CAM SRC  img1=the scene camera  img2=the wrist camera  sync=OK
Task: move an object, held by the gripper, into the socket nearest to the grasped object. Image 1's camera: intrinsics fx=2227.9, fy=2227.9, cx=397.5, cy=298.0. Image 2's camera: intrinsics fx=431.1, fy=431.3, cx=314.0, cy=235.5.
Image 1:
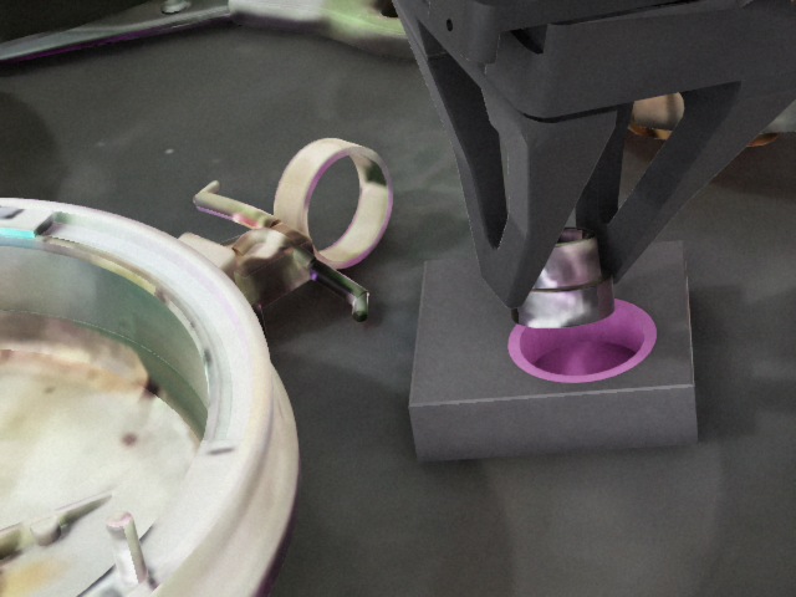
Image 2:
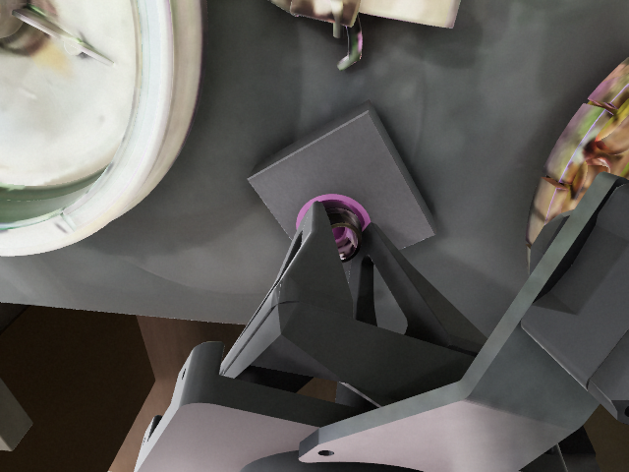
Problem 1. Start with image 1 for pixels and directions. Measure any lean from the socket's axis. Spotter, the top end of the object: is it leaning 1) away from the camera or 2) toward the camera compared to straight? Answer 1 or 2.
1

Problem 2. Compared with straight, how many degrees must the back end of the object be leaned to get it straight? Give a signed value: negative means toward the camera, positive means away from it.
-19°

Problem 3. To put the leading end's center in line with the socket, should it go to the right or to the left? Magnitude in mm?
3.7 mm right

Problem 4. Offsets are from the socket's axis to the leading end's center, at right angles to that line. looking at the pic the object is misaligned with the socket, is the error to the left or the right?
to the left

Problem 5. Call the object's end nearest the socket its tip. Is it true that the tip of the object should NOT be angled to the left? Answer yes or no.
yes

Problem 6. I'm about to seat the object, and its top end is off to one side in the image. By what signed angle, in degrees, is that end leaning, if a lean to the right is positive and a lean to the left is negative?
2°

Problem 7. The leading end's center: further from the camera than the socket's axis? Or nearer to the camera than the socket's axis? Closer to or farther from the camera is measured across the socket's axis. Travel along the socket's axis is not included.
Further
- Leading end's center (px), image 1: (563, 314)
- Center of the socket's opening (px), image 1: (581, 338)
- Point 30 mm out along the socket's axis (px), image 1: (569, 231)
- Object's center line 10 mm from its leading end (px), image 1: (559, 273)
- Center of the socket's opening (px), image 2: (333, 227)
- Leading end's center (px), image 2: (330, 227)
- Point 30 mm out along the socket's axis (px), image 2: (327, 265)
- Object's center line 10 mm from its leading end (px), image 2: (335, 235)
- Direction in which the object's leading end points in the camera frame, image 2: [-0.17, -0.37, 0.91]
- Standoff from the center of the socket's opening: 6.2 mm
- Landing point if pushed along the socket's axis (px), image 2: (331, 220)
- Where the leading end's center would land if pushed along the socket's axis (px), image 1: (565, 336)

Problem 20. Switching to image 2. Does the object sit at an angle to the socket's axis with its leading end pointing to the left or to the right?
Left
